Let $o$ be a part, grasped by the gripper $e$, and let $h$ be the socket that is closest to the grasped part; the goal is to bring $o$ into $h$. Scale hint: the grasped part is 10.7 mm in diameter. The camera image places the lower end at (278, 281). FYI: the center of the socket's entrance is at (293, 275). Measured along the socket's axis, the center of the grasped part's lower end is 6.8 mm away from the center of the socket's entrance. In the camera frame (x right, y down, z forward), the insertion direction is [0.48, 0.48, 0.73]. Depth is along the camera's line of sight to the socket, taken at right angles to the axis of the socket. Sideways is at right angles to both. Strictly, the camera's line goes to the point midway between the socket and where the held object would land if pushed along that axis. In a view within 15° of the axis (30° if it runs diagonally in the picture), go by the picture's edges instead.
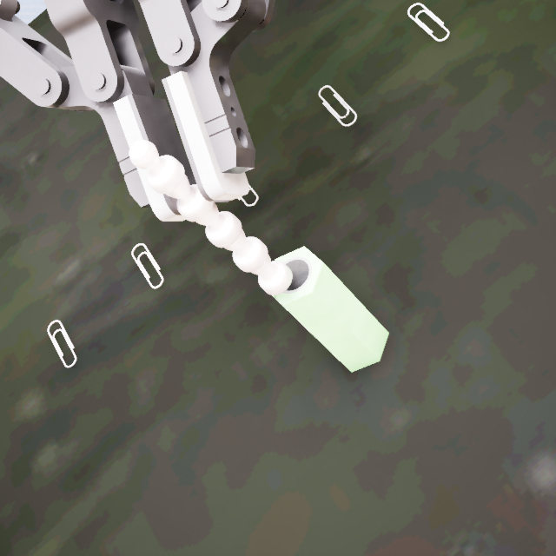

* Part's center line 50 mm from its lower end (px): (194, 202)
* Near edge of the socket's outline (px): (302, 284)
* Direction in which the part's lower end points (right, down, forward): [0.49, 0.46, 0.74]
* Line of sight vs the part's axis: 42.2 degrees
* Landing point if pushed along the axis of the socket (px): (288, 291)
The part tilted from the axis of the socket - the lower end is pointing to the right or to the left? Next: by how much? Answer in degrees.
Right, 1.1 degrees
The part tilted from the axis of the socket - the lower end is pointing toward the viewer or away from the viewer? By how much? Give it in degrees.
Away, 0.6 degrees
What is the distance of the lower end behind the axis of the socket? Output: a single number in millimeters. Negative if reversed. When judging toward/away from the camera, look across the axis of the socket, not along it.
-3.5
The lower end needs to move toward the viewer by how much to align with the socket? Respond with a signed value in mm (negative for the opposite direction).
-3.5
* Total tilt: 1.3 degrees
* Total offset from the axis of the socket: 5.9 mm
